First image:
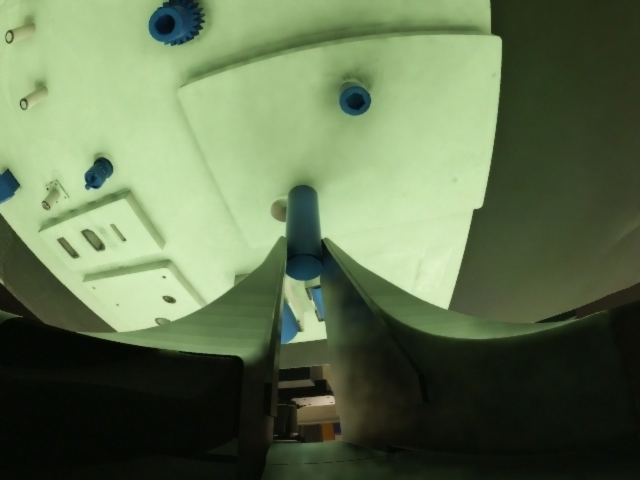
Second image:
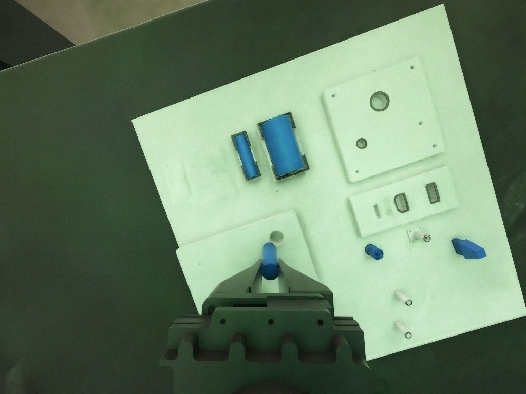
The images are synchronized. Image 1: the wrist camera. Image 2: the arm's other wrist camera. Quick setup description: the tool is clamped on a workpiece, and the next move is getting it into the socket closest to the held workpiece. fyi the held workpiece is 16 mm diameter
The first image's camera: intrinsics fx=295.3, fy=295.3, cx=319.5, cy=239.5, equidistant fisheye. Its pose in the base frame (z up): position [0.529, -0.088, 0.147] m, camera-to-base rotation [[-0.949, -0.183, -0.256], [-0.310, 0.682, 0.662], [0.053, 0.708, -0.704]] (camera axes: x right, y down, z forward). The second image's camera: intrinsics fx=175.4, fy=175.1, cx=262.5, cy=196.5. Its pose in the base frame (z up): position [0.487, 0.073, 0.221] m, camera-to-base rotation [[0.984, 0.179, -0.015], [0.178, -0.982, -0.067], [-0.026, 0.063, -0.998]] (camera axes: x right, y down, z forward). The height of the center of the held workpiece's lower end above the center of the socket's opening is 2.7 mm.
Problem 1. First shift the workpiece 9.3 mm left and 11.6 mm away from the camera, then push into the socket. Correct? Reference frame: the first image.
No. Swing the workpiece's back end 3° away from the camera, pivoting on its leading end. Then make that move, and push it straight in.
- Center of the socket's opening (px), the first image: (285, 210)
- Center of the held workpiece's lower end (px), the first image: (302, 197)
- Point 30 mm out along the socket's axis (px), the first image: (283, 250)
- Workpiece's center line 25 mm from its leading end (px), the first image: (303, 228)
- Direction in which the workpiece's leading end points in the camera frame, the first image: [-0.05, -0.67, 0.74]
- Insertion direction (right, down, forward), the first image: [-0.05, -0.71, 0.70]
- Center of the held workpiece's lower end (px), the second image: (269, 248)
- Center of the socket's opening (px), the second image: (276, 237)
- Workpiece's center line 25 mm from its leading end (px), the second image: (269, 258)
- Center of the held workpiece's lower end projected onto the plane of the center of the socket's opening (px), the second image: (269, 247)
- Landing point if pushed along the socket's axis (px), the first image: (302, 194)
